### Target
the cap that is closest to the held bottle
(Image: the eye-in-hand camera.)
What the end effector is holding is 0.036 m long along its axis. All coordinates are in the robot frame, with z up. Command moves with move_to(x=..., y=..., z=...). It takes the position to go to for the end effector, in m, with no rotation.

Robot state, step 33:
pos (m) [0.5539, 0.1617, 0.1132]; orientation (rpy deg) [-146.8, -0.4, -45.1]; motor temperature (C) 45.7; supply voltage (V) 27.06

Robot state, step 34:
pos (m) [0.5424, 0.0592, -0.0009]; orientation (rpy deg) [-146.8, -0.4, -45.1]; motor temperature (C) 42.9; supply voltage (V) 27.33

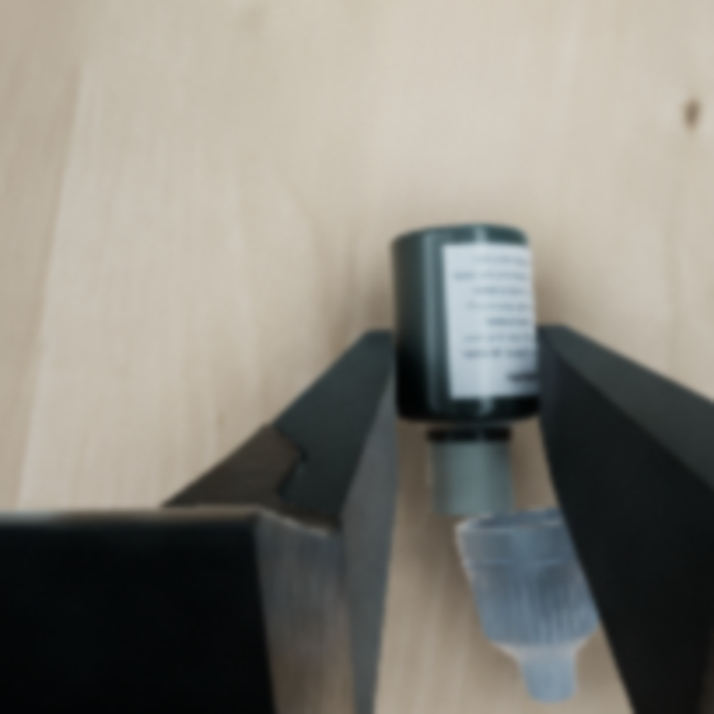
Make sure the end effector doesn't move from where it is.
move_to(x=0.5424, y=0.0592, z=-0.0009)
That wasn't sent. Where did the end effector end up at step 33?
[0.5539, 0.1617, 0.1132]
